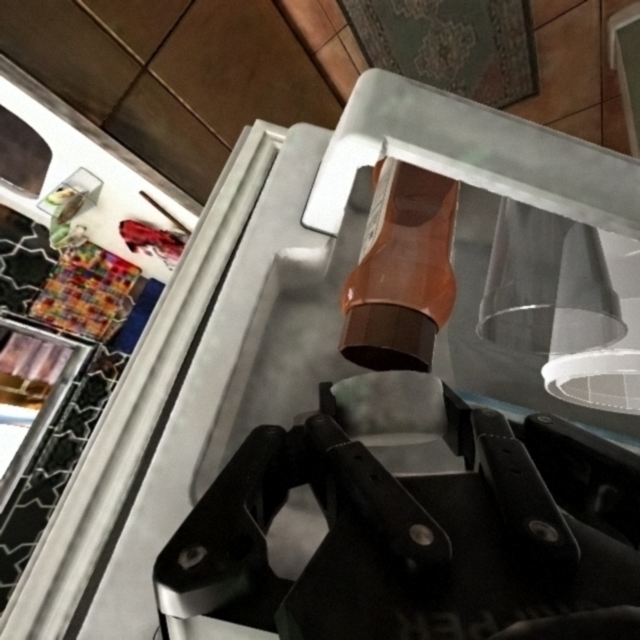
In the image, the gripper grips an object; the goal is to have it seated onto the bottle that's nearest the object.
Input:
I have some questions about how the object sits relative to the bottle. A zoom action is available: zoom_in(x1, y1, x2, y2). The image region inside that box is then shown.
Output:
zoom_in(290, 310, 480, 500)
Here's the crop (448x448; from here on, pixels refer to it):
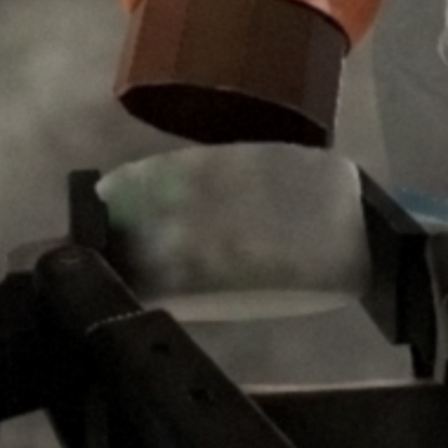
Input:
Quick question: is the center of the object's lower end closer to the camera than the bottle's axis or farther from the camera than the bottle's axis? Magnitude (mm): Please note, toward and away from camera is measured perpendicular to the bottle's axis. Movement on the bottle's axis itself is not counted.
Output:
Farther, 2 mm
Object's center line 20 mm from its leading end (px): [234, 284]
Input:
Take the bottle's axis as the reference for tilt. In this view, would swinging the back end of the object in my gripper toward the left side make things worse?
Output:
No
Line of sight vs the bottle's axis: 74.6 degrees
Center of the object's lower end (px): [221, 185]
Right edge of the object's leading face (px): [354, 177]
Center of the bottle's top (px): [218, 122]
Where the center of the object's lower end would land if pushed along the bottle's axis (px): [231, 127]
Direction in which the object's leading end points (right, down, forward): [-0.02, -0.87, 0.49]
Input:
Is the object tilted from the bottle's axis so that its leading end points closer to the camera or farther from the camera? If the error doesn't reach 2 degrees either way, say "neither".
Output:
Farther
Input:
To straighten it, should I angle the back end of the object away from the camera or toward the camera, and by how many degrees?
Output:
Away from the camera, 5.8 degrees
